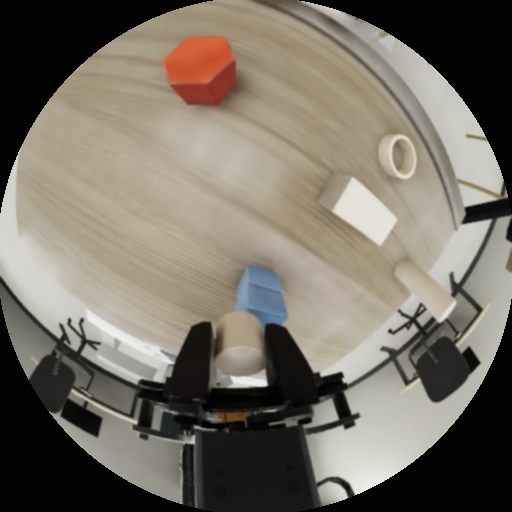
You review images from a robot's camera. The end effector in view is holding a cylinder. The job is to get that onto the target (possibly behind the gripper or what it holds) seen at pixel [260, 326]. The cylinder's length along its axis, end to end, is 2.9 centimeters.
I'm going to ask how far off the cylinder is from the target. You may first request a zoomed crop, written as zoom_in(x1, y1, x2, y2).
zoom_in(140, 240, 310, 410)
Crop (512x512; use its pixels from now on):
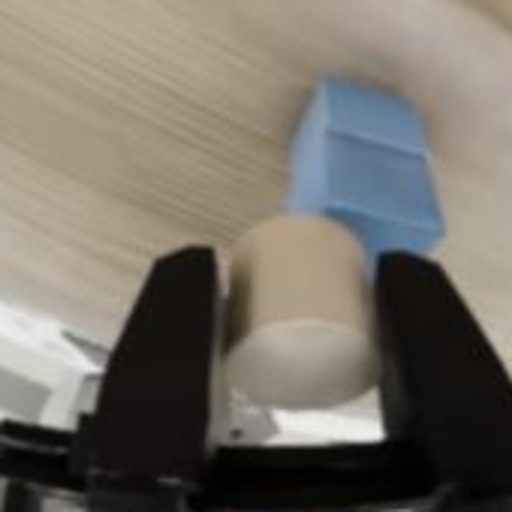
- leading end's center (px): [298, 263]
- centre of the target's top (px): [363, 259]
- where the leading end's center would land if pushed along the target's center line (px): [298, 247]
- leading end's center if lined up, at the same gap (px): [365, 275]
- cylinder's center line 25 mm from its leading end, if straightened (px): [299, 364]

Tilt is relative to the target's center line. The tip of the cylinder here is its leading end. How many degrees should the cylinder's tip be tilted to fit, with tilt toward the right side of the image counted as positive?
2.0°

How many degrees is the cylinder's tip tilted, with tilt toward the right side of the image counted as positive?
-2.0°

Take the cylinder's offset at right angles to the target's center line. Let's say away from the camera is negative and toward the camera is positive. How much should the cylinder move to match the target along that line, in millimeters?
-6.0 mm

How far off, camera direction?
6.0 mm too close to the camera.

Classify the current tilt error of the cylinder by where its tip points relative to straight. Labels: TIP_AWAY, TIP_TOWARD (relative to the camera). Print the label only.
TIP_AWAY
